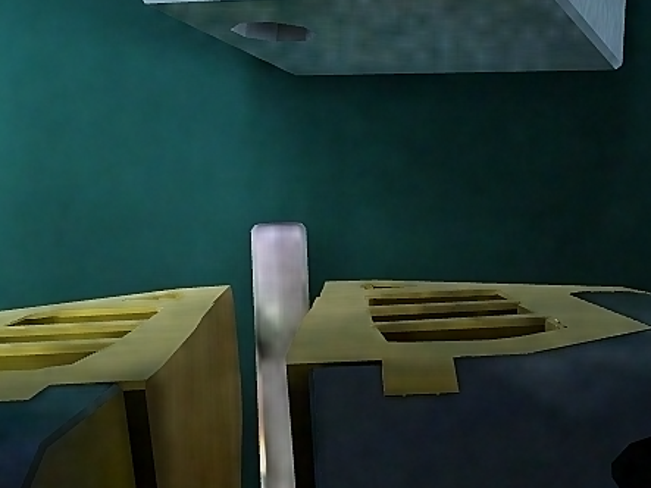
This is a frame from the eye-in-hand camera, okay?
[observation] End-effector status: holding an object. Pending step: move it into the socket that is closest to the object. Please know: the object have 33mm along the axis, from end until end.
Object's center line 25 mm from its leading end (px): [288, 472]
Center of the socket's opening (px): [273, 32]
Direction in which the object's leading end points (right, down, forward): [-0.04, -1.00, 0.06]
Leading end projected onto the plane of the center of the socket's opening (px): [290, 37]

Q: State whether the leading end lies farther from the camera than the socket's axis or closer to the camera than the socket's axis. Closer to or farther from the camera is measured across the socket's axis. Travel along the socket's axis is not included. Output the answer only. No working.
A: Farther

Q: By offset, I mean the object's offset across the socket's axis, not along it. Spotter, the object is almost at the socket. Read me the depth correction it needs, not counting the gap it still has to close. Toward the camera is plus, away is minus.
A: +1.7 mm

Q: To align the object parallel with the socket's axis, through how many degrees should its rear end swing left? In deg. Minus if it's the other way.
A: 6

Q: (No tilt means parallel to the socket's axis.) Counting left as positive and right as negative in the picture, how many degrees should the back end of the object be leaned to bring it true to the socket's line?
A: 6°
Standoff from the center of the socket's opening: 19.2 mm
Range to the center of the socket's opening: 12.5 cm
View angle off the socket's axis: 77 deg
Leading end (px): [278, 224]
